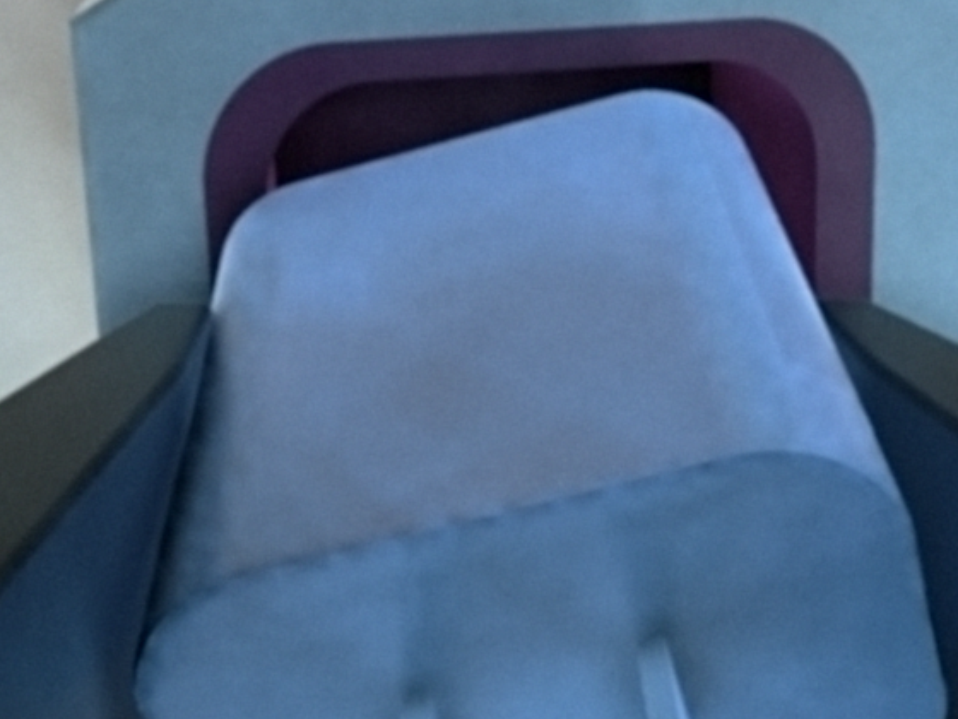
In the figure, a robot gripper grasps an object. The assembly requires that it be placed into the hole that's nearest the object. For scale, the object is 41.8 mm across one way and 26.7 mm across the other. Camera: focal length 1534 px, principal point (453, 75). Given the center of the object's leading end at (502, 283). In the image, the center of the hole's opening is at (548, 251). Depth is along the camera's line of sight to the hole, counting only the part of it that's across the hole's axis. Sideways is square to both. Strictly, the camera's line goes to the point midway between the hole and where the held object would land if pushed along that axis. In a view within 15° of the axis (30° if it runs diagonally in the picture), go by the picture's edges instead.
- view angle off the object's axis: 32°
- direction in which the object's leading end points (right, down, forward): [-0.03, -0.40, 0.91]
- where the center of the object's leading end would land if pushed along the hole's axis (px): (491, 256)

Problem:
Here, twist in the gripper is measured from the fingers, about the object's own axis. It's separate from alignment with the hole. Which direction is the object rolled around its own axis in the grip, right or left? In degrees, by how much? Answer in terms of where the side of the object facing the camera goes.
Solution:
left, 17°

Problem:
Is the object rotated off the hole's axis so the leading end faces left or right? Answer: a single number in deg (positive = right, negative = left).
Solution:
+9

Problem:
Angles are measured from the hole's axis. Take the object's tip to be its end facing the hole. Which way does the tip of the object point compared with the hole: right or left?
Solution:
Right

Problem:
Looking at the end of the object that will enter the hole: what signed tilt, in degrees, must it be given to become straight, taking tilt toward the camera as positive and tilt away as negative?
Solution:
-9°

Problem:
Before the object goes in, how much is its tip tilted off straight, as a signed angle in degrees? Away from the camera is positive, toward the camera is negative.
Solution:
-9°

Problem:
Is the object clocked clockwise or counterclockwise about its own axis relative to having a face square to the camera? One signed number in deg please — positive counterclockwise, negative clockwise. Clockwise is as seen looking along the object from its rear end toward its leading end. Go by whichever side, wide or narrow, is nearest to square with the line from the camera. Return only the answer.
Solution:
+10

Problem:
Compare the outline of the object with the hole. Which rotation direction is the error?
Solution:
Counterclockwise

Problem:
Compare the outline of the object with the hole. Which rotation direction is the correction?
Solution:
Clockwise
